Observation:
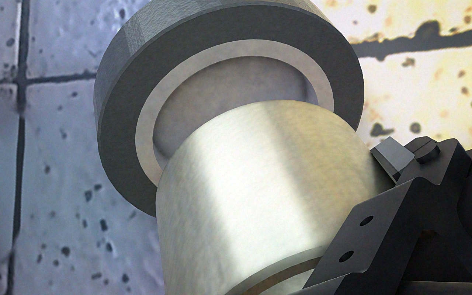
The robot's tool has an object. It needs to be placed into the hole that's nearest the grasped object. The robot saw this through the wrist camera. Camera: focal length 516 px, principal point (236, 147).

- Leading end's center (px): (264, 195)
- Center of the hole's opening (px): (238, 132)
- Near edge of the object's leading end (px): (226, 109)
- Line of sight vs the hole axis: 40.9°
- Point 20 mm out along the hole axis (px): (252, 163)
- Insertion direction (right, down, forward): [-0.27, -0.62, 0.74]
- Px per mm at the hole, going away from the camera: 1.9
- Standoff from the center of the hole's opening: 48.5 mm
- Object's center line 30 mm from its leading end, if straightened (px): (298, 269)
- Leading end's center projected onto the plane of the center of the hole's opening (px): (226, 109)
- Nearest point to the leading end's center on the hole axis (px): (277, 218)

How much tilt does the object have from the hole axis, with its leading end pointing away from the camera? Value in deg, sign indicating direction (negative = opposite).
8.0

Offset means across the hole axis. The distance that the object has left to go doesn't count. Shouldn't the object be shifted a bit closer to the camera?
No

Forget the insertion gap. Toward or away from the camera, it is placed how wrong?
Too much toward the camera
